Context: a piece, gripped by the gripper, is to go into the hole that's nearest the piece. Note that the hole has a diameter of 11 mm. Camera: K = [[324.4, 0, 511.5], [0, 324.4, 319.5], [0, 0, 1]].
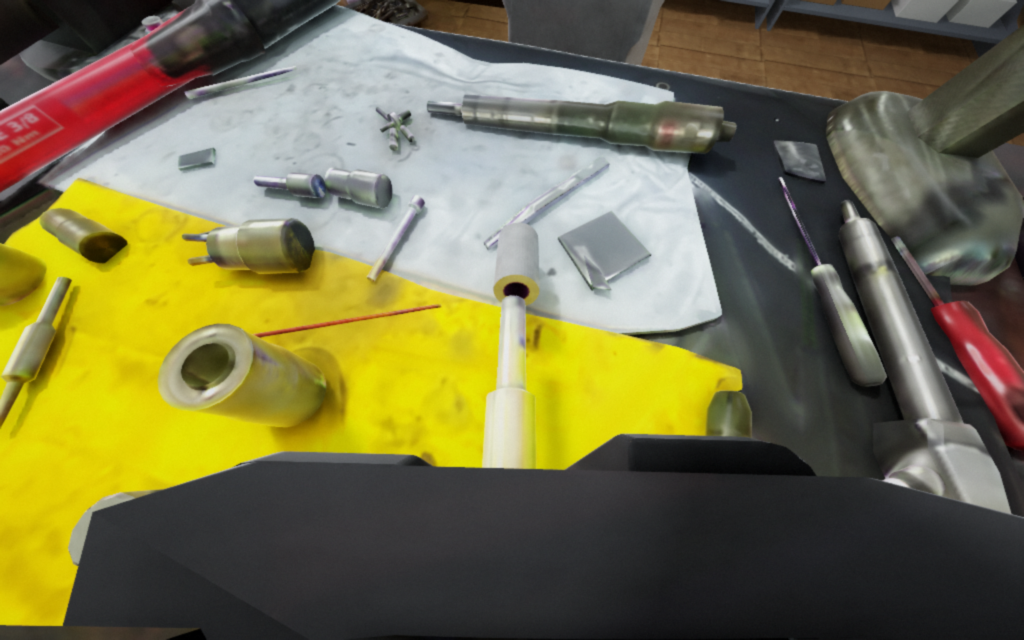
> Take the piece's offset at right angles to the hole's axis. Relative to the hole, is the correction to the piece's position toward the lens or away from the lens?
Away from the lens
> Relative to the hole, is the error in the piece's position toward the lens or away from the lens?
Toward the lens
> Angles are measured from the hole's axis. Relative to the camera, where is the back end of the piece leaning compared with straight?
Away from the camera
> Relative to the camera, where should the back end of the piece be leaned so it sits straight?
Toward the camera
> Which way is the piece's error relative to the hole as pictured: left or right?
Left
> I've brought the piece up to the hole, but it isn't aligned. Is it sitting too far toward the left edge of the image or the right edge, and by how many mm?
The left edge, 1.1 mm
